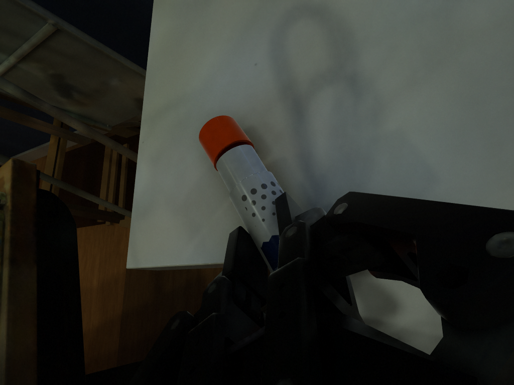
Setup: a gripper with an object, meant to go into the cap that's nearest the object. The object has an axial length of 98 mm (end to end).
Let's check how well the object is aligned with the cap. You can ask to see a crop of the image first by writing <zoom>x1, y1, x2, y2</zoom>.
<zoom>180, 70, 370, 260</zoom>
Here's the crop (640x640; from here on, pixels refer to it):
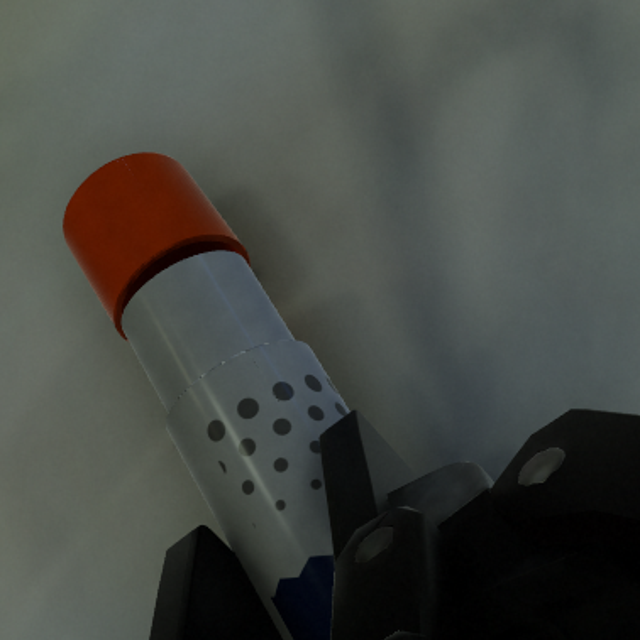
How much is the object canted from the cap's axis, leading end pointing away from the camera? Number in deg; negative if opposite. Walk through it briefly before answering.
If it were straight, the object would be seen about 54° from end-on
It's seen about 63° from end-on
Its rear end leans 63 - 54 = 9° further from the camera, so its leading end points nearer to the camera
=> -9
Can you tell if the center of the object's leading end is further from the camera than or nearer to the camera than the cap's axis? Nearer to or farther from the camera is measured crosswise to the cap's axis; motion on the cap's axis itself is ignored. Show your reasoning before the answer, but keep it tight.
Leading end at (185,297), cap at (184,294)
Gap along the axis ≈ 7.7 mm
Pushed straight in, it lands at (165,266)
Its miss has a component of 33.6 px nearer to the camera
Scale that way ≈ 3.51 px/mm
Offset = 33.6 / 3.51 = 9.6 mm
=> Nearer
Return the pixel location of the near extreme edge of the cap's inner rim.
(159,257)
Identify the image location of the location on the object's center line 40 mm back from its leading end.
(302,498)
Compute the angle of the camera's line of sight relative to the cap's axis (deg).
54 degrees
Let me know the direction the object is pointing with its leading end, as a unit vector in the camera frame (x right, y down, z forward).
[-0.47, -0.81, 0.34]
